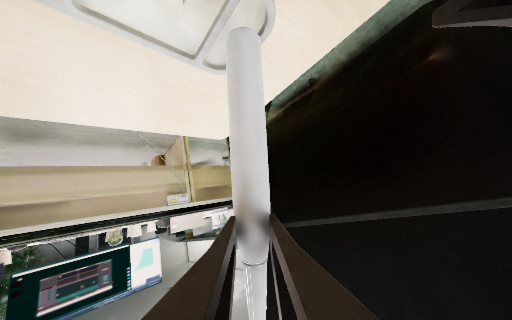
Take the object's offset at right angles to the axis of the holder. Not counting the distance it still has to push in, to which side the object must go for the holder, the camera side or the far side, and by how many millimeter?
To the far side, 12 mm.
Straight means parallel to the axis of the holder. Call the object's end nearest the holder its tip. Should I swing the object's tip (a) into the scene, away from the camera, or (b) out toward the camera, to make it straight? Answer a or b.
a
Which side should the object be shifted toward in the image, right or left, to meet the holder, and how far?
Left, 5 mm
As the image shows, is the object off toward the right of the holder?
Yes
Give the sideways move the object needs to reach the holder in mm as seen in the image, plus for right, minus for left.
-5 mm
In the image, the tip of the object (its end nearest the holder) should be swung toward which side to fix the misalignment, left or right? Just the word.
left
